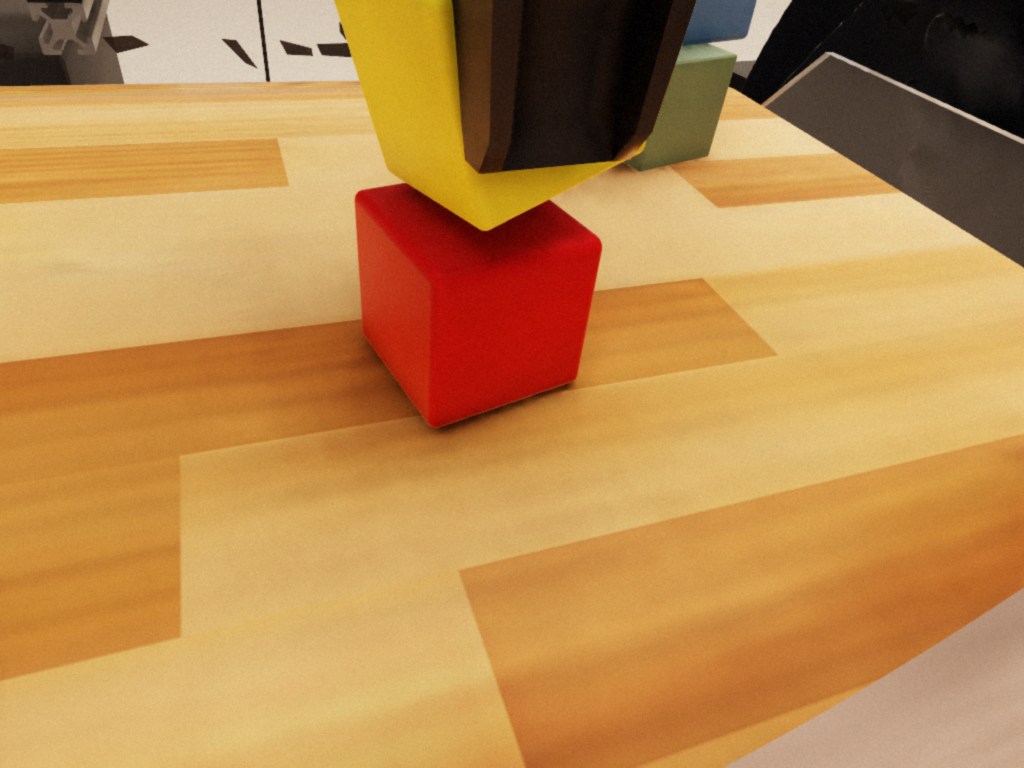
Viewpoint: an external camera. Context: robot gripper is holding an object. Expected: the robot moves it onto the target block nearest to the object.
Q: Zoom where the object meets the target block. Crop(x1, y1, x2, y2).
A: crop(190, 10, 670, 490)
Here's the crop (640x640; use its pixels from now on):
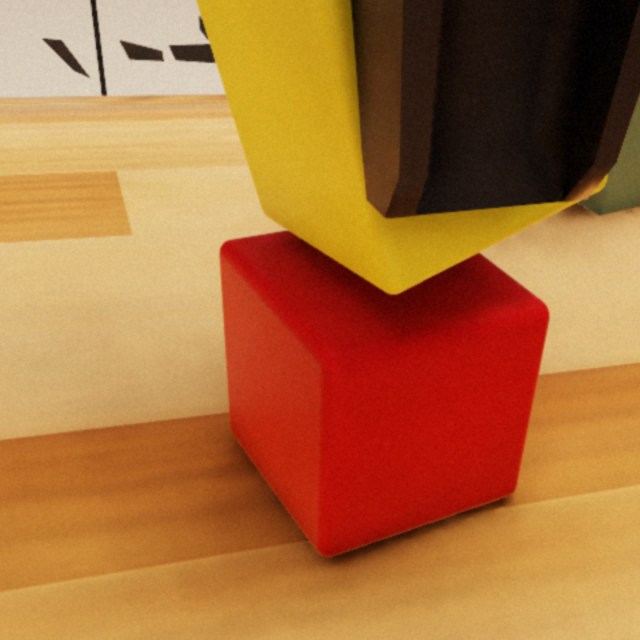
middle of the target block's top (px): [381, 269]
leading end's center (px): [428, 205]
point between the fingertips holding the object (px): [405, 140]
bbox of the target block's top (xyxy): [214, 202, 557, 359]
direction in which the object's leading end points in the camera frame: [0.17, 0.73, 0.67]
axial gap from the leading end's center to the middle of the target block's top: 6.7 mm
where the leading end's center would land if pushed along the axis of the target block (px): [423, 259]
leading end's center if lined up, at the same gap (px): [385, 215]
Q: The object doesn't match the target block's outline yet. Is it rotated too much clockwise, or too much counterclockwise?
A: It's rotated too much counterclockwise.
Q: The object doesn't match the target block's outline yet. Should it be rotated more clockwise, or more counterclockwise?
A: It should be rotated more clockwise.
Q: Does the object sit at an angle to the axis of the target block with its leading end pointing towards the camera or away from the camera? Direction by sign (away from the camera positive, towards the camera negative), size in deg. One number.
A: 3
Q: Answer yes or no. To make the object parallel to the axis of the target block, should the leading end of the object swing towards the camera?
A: yes
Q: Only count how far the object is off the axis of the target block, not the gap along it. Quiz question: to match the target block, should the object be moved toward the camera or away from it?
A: Toward it
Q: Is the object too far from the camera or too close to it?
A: Too far from the camera, by 3.8 mm.
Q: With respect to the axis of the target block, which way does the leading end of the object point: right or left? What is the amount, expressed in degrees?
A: right, 15 degrees
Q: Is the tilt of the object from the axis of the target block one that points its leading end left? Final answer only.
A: no
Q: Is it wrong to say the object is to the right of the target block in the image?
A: No
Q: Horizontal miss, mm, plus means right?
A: 4.8 mm
